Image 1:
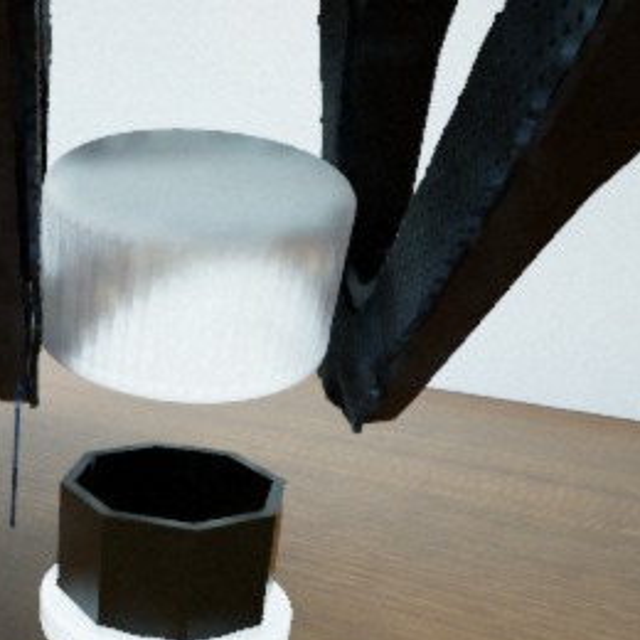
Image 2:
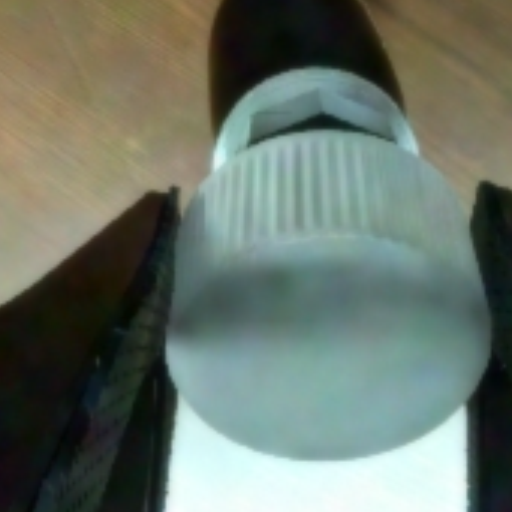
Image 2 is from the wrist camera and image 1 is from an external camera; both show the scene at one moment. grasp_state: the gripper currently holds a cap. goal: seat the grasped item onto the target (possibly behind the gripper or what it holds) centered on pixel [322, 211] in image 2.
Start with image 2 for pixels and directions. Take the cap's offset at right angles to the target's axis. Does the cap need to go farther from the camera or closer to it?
Farther from the camera, by 1.6 mm.
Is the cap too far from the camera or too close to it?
Too close to the camera, by 1.6 mm.
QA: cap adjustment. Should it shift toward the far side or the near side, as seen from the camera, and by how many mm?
Far side, 1.6 mm
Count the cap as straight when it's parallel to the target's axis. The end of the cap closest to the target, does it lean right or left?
It leans right.
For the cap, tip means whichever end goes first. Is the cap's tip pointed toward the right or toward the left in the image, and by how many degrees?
Toward the right, 2.0°
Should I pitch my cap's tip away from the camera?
Yes.
